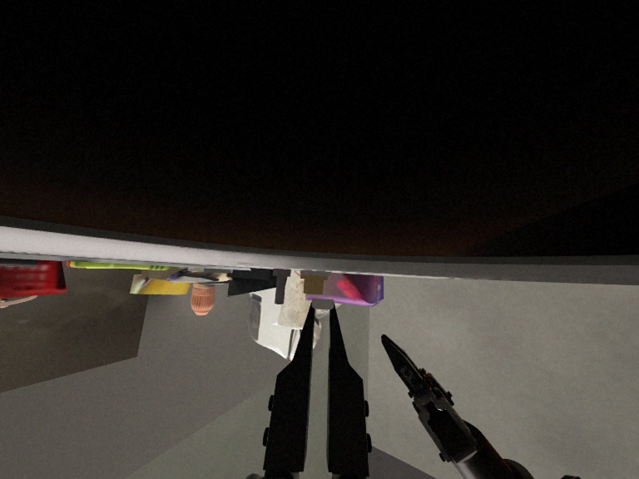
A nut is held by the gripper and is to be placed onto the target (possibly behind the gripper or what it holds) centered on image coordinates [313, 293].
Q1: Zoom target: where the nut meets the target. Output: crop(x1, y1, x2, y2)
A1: crop(270, 250, 370, 350)
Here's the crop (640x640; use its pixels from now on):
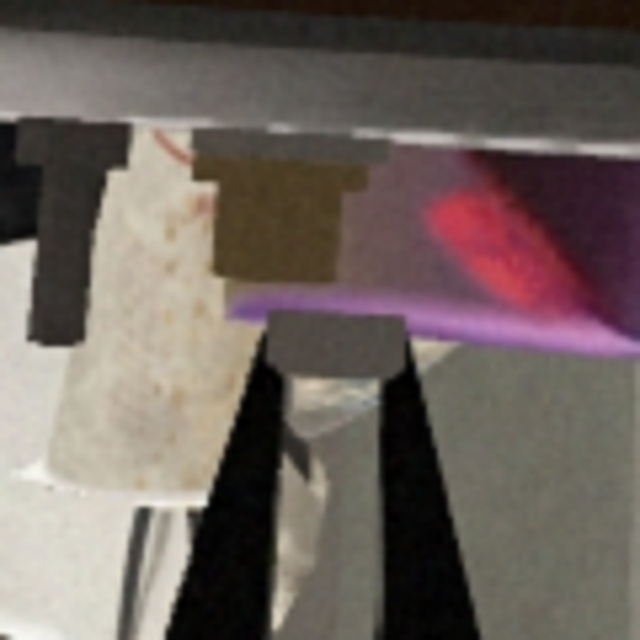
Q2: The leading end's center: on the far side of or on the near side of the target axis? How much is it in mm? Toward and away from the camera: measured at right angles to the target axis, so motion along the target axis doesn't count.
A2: Can't tell exactly from this view: probably between 1 mm to the far side and 17 mm to the far side. I'd look again from closer, or from another side.
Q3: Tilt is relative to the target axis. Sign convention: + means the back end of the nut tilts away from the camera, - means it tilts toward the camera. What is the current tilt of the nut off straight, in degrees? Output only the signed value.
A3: -8
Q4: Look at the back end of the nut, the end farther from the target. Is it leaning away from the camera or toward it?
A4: Toward it
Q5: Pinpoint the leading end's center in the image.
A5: (336, 313)
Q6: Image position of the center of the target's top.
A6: (274, 276)
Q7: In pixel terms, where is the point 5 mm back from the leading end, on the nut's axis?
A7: (333, 376)
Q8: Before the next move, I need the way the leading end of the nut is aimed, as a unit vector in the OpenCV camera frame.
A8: [0.05, -0.95, 0.30]
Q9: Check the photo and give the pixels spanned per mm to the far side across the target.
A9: 1.4
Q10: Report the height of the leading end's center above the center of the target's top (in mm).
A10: 3 mm
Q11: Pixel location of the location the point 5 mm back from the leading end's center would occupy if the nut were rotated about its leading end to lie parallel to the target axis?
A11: (333, 375)
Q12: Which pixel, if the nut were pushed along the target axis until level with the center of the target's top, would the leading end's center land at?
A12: (339, 270)
